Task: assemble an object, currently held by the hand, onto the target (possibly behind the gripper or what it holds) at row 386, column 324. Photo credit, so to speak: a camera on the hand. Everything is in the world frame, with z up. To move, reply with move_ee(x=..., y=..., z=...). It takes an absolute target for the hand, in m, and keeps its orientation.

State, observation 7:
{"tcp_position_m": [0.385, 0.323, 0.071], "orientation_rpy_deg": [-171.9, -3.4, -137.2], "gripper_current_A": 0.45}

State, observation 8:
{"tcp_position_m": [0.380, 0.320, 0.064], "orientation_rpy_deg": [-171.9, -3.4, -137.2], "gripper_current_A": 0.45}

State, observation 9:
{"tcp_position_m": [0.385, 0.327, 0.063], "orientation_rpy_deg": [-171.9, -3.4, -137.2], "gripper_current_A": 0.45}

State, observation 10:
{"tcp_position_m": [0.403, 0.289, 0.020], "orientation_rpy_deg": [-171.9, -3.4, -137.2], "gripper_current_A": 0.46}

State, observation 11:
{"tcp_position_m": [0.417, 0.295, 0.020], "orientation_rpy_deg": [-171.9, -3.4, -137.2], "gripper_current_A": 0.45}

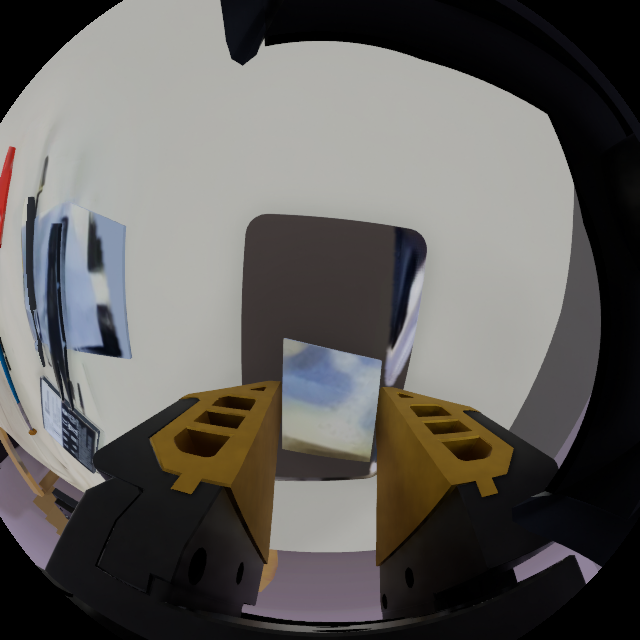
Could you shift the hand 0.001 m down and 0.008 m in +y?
move_ee(x=0.417, y=0.303, z=0.019)
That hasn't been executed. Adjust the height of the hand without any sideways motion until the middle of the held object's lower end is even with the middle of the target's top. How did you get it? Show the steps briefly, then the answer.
Now at [0.417, 0.295, 0.020]
Move by [0.000, 0.000, -0.011]
x: 0.417 + 0.000 = 0.417
y: 0.295 + 0.000 = 0.295
z: 0.020 - 0.011 = 0.009
=> move_ee(x=0.417, y=0.295, z=0.009)
